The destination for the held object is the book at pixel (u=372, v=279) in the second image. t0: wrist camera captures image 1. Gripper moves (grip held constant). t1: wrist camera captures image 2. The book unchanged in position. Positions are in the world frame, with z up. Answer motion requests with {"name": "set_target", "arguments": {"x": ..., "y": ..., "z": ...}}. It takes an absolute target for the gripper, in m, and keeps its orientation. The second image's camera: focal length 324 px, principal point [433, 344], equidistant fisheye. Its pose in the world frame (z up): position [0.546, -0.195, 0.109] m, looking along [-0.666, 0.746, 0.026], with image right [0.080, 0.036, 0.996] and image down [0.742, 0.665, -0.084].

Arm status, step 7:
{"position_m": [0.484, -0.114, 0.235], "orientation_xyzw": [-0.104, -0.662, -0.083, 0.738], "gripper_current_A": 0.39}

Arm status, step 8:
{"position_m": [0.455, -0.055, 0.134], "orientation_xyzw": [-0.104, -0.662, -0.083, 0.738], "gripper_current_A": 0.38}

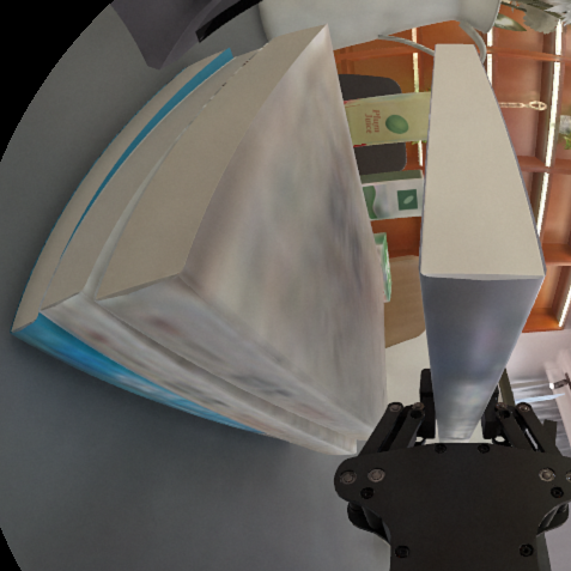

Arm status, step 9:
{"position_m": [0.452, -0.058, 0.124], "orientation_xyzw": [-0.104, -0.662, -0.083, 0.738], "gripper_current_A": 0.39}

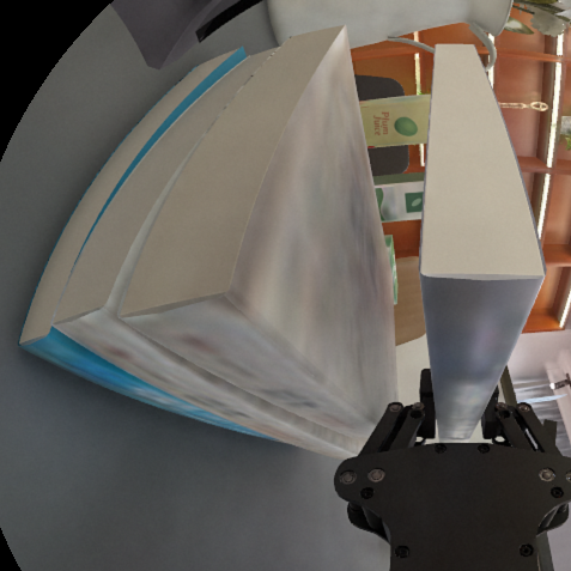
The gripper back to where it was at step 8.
{"name": "set_target", "arguments": {"x": 0.455, "y": -0.055, "z": 0.134}}
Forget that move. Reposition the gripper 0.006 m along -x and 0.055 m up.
{"name": "set_target", "arguments": {"x": 0.446, "y": -0.058, "z": 0.179}}
